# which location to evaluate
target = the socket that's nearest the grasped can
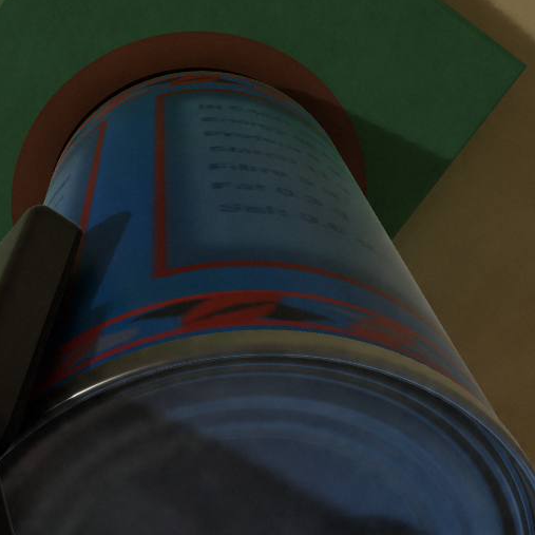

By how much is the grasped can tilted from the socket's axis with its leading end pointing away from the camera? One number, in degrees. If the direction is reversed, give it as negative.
0

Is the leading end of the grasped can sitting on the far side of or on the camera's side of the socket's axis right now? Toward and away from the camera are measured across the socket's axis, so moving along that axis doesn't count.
camera's side

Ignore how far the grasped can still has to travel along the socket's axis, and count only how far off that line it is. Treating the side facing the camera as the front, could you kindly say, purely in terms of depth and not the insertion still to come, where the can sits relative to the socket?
In front of it
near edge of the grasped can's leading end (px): [163, 75]
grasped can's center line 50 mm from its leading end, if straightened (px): [229, 322]
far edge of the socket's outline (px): [226, 327]
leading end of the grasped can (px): [200, 215]
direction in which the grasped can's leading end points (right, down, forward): [-0.08, -0.32, 0.94]
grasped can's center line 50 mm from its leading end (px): [213, 327]

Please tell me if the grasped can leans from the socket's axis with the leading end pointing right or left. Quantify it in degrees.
right, 4°

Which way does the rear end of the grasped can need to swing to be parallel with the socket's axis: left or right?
right
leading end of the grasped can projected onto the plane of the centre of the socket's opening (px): [195, 196]
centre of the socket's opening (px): [194, 207]

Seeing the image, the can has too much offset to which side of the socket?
The right
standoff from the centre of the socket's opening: 12.5 mm
